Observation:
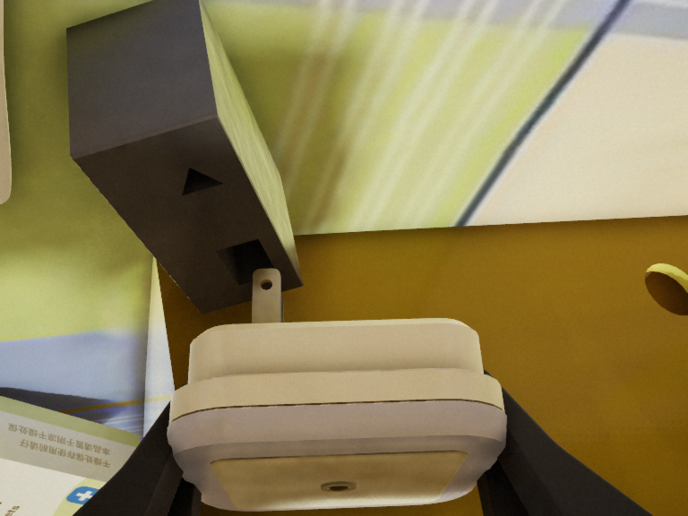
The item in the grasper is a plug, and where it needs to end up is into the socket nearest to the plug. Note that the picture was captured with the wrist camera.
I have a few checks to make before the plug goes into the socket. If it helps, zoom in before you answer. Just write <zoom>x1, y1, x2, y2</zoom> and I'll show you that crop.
<zoom>80, 176, 420, 516</zoom>
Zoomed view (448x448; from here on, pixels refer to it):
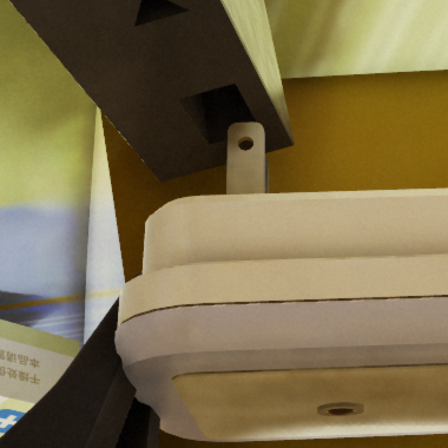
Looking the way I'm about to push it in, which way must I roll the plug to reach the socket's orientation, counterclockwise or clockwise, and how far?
Counterclockwise, 11°.
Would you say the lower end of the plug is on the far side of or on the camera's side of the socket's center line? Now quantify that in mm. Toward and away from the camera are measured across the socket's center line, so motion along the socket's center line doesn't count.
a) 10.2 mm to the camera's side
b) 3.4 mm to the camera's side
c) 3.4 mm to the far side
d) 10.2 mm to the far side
c
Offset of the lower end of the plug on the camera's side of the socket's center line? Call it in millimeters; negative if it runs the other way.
-3.4
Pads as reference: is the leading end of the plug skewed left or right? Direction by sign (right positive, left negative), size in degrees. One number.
1
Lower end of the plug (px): (248, 140)
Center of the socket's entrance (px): (221, 115)
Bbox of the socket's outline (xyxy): [178, 83, 260, 144]
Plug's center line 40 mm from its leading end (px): (246, 358)
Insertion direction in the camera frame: [-0.21, -0.84, 0.50]
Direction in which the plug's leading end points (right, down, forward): [-0.04, -0.88, 0.48]
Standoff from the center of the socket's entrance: 4.2 mm
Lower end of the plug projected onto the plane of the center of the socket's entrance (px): (245, 120)
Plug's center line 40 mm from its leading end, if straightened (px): (287, 350)
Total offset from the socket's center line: 5.3 mm
